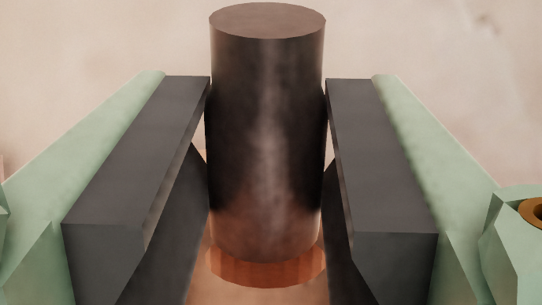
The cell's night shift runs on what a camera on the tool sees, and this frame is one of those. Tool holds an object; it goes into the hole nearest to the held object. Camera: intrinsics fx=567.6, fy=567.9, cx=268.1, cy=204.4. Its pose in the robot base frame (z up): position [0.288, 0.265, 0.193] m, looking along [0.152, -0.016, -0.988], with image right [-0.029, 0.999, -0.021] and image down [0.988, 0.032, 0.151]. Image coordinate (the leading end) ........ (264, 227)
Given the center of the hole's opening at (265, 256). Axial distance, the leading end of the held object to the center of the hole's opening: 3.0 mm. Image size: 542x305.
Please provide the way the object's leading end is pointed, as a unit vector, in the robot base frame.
[0.89, 0.00, -0.45]

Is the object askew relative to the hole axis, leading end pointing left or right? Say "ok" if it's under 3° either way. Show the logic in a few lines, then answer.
Leading end at (264, 227)
30 mm back along its center line: (266, 71)
If it were straight, that would be at (268, 60)
The difference has a component of 1.3 px left
At about 6.35 px/mm, that's 1.3 / 6.35 = 0.2 mm
Its rear end leans asin(0.2 / 30) = 0° that way
Final answer: ok

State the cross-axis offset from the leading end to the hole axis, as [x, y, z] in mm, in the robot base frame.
[1.4, 0.5, 5.5]

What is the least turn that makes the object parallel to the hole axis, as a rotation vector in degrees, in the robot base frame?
[0, -12, 0]

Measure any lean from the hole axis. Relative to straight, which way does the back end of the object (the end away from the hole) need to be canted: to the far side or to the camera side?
Far side

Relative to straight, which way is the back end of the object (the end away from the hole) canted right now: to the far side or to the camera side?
Camera side

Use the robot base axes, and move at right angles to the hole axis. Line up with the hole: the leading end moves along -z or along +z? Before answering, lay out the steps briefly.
Move right ≈ 0.3 mm, along [-0.01, 1.00, -0.02]
Move to the far side ≈ -5.7 mm, along [-0.25, -0.02, -0.97]
z: 0.3 × -0.02 + -5.7 × -0.97 = 5.5 mm
Final answer: +z

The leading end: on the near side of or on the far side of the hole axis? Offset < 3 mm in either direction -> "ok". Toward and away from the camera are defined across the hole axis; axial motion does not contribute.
Far side

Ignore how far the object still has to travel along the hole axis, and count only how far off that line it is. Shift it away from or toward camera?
Toward
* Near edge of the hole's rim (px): (265, 288)
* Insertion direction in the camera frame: [-0.02, 0.92, 0.39]
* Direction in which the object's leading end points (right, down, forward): [-0.02, 0.82, 0.58]
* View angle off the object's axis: 52°
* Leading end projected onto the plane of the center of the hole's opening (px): (264, 242)
